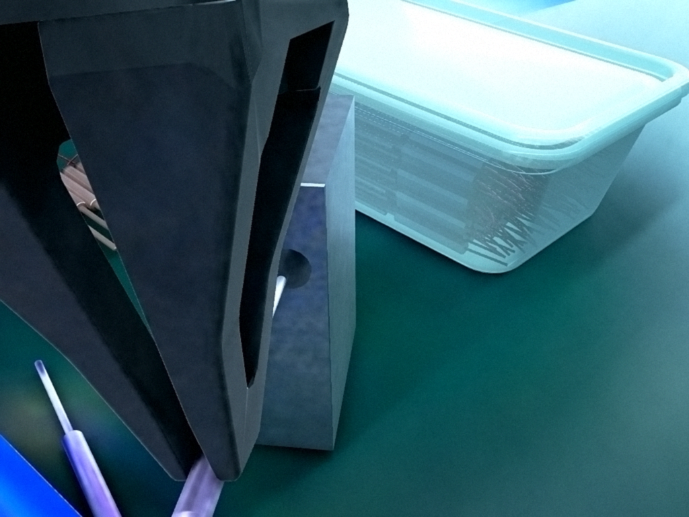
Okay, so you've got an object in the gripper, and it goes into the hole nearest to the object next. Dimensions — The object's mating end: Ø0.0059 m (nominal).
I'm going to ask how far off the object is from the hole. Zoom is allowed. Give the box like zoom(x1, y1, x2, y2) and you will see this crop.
zoom(230, 200, 340, 310)
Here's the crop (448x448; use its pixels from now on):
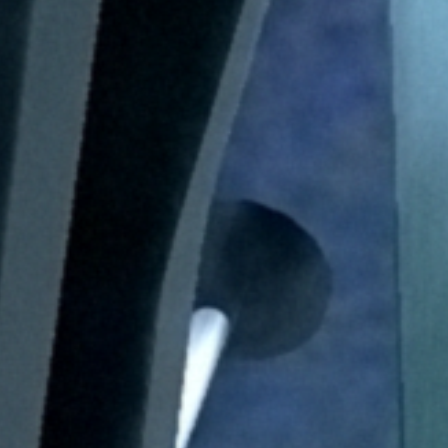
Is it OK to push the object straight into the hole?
Yes. It's lined up and straight, so guide it straight in.
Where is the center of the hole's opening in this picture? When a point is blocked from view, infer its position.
[237, 280]
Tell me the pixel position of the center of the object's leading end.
[211, 320]
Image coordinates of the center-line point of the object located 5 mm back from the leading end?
[193, 367]
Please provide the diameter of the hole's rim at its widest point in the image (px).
194 px
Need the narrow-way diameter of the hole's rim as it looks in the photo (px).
157 px
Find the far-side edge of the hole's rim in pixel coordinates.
[210, 354]
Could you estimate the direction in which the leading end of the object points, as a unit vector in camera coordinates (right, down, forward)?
[0.12, -0.51, 0.85]
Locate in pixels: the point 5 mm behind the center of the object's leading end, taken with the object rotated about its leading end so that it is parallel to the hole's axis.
[193, 369]
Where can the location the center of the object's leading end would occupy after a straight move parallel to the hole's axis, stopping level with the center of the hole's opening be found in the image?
[234, 256]
